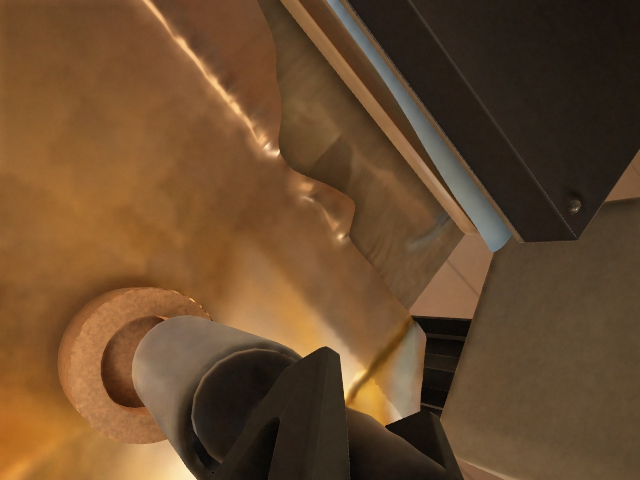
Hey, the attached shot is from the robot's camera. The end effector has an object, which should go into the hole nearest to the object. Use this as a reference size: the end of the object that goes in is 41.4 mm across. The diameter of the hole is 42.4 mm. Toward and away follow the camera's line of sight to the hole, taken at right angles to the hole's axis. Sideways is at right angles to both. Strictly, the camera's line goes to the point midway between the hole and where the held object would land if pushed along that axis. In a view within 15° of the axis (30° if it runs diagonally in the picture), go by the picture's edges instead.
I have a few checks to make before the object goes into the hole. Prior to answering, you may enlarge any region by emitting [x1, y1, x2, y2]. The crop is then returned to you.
[0, 140, 340, 480]
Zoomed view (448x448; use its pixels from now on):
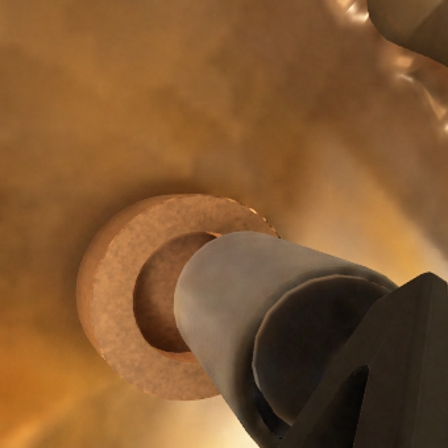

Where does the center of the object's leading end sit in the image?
[242, 297]

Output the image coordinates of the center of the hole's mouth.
[199, 296]

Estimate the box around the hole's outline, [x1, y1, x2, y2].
[132, 231, 260, 362]

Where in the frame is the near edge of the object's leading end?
[179, 272]

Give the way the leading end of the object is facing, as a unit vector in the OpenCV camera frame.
[-0.41, 0.02, 0.91]

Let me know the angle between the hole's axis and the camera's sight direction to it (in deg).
16 degrees

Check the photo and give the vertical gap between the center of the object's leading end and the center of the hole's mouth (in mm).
25 mm

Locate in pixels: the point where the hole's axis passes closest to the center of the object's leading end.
[219, 305]

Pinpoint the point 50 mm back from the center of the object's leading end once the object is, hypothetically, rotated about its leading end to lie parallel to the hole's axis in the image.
[300, 319]

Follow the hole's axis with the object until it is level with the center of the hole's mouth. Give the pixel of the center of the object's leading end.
[220, 289]

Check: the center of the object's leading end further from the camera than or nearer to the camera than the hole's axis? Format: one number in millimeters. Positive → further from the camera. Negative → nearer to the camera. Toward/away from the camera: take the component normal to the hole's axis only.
6

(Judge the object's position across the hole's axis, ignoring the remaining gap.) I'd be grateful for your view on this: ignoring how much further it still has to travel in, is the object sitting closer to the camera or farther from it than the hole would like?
farther

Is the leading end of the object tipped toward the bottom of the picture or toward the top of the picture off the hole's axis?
Up

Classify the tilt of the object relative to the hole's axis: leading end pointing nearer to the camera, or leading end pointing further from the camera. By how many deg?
Further, 3 degrees

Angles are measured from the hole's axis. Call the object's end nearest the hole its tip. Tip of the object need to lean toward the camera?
Yes
